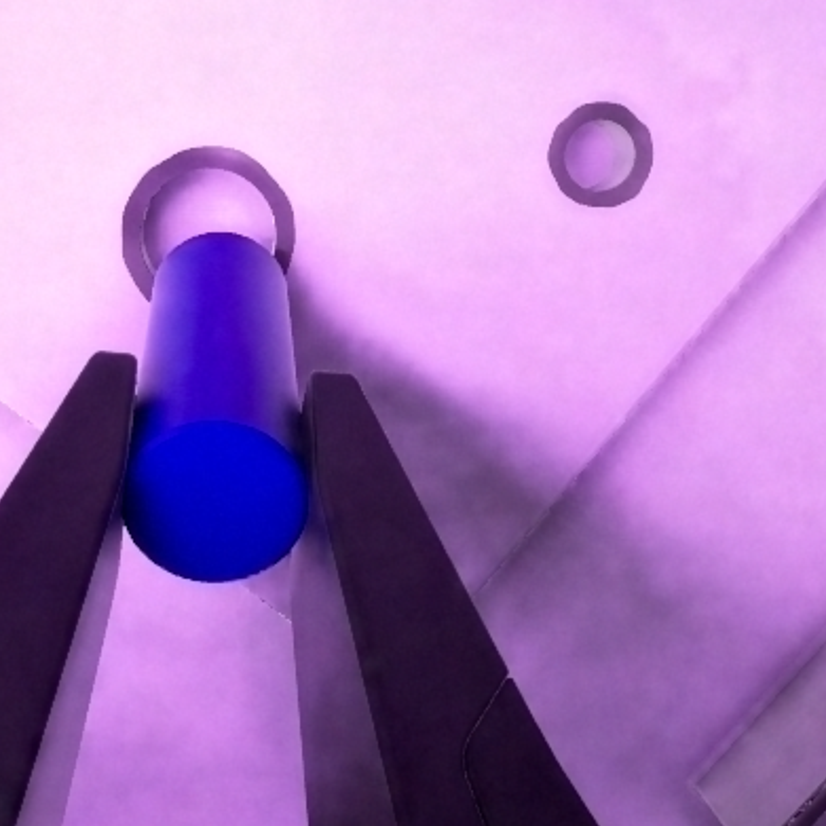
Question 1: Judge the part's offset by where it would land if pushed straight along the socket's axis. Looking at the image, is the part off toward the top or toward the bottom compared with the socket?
It's off toward the bottom of the image.

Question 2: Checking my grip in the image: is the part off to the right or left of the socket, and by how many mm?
Right, 1.6 mm

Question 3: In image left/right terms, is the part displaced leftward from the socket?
No

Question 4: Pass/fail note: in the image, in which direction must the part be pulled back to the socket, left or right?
Left

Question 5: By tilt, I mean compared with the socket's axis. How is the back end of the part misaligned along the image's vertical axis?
Tilted down
